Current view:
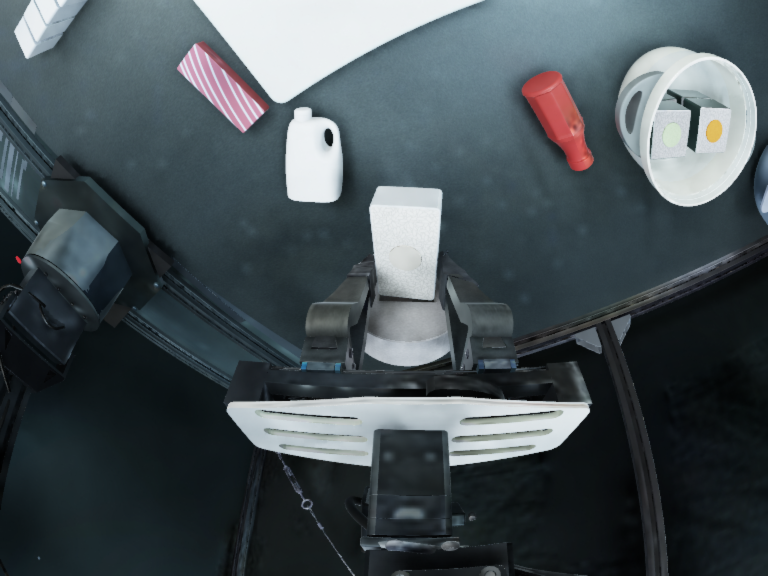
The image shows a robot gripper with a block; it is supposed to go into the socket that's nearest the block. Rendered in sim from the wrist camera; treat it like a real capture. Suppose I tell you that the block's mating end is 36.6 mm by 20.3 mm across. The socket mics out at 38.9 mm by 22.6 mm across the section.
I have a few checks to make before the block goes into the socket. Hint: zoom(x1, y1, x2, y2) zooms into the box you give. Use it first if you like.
zoom(310, 180, 470, 340)
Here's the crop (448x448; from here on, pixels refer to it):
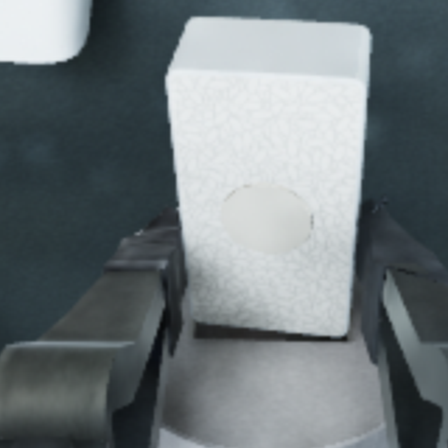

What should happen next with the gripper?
Turn the block 7 deg anticlockwise, as seen from its rear end. Then push it straight in.

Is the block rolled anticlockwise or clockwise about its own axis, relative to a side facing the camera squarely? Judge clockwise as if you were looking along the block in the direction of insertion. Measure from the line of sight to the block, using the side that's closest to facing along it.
clockwise

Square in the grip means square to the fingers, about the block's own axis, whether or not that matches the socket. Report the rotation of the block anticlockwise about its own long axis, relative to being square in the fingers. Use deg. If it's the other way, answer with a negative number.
-8
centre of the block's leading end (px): (274, 299)
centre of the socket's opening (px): (271, 304)
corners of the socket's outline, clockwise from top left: (194, 268), (351, 272), (354, 342), (187, 338)
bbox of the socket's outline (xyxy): [187, 268, 354, 342]
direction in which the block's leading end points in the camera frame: [0.05, 0.68, 0.73]
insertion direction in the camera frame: [0.04, 0.67, 0.74]
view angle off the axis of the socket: 42 deg
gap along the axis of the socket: 1.8 mm
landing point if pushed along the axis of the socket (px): (274, 304)
